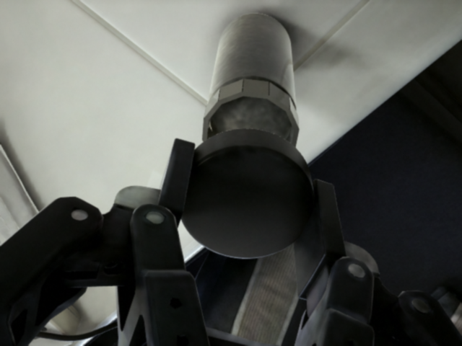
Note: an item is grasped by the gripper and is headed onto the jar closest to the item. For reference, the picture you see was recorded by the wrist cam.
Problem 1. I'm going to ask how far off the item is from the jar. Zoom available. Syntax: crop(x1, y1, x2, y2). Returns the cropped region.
crop(80, 80, 340, 340)
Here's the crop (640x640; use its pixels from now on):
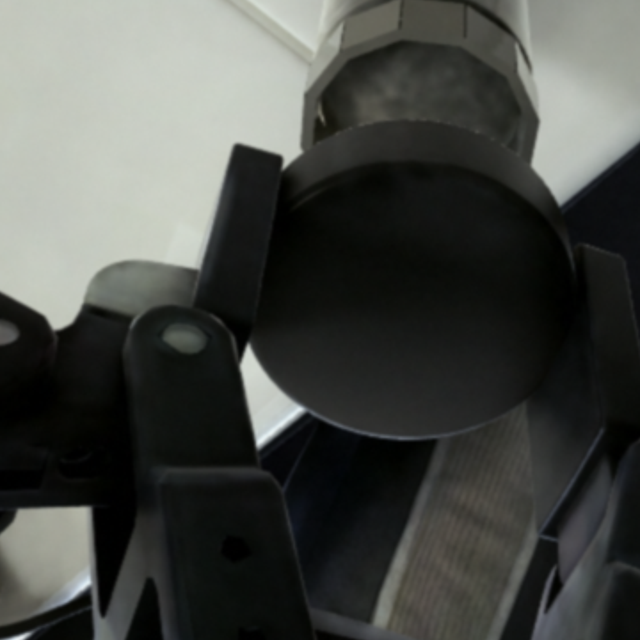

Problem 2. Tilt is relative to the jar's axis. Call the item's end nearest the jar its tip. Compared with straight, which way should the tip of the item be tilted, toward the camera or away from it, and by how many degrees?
Toward the camera, 5°

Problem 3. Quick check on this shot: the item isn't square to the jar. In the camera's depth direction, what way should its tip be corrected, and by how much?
Toward the camera, 5°

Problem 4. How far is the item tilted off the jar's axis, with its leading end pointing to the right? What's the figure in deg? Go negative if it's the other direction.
-1

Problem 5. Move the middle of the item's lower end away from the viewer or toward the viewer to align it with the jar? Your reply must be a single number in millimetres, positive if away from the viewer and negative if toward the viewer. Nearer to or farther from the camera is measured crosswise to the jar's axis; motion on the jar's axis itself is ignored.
2

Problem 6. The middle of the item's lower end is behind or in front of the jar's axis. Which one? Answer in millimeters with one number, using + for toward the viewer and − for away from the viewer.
2
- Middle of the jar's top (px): (418, 135)
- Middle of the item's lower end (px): (408, 260)
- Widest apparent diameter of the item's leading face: 319 px
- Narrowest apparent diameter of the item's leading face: 267 px
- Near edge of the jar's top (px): (424, 27)
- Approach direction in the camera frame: [0.06, -0.60, 0.80]
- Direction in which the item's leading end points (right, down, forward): [0.03, -0.53, 0.85]
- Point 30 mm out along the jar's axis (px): (412, 245)
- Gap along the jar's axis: 36 mm
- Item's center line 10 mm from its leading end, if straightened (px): (405, 305)
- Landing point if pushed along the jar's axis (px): (415, 125)
